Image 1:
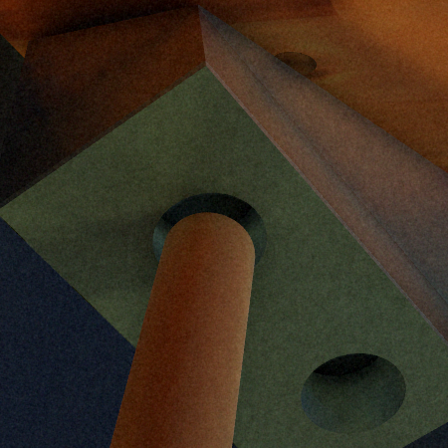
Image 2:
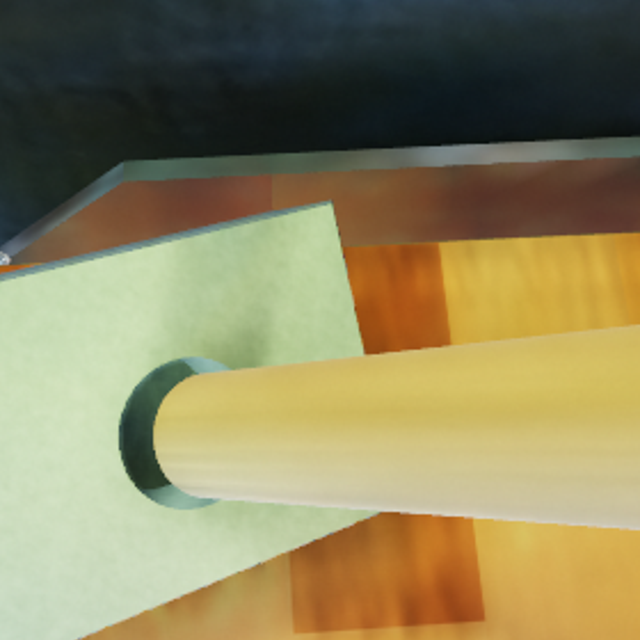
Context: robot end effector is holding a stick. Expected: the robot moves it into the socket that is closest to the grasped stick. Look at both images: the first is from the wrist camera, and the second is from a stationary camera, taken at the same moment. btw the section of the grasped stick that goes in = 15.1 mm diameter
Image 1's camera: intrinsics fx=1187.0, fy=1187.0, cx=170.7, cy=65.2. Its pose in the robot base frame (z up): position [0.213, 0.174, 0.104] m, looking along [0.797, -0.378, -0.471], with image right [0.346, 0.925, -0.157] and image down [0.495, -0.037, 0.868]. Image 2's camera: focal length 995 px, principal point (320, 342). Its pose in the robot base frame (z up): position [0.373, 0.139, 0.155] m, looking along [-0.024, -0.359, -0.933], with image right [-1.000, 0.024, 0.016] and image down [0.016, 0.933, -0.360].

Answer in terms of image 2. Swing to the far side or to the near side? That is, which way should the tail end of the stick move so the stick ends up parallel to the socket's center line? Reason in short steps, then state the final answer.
If it were straight, the stick would be seen about 24° from end-on
It's seen about 32° from end-on
Its tail end leans 32 - 24 = 8° to the far side, so its leading end points to the near side
Final answer: Near side
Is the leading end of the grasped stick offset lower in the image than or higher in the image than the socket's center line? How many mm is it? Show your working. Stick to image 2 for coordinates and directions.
Leading end at (206, 435), socket at (191, 433)
Gap along the axis ≈ 3.6 mm
Pushed straight in, it lands at (195, 432)
Its miss has a component of 2.4 px toward the top of the picture
Scale that way ≈ 8.1 px/mm
Offset = 2.4 / 8.1 = 0.3 mm
Final answer: 0.3 mm higher
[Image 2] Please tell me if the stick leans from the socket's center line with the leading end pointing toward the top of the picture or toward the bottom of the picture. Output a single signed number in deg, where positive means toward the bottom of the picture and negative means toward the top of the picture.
+9
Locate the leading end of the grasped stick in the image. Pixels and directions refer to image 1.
(209, 252)
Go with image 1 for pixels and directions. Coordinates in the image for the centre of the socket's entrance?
(209, 240)
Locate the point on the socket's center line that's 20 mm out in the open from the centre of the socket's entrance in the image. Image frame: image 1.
(218, 318)
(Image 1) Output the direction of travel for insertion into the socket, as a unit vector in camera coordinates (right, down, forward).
[-0.04, -0.46, 0.89]
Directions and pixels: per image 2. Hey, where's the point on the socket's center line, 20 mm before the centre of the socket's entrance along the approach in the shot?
(262, 454)
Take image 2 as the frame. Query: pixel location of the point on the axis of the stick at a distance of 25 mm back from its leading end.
(337, 435)
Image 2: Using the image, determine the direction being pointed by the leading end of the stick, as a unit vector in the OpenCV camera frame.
[-0.62, 0.07, 0.78]
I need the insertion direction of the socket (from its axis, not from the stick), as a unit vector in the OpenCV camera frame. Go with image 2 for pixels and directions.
[-0.49, -0.03, 0.87]
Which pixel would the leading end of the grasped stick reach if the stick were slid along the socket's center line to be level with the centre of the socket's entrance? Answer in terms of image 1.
(207, 239)
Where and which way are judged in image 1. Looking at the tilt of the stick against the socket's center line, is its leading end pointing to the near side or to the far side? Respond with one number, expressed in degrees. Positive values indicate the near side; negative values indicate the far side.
-7
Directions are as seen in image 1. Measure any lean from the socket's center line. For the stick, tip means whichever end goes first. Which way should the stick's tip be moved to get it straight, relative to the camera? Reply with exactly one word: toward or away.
toward
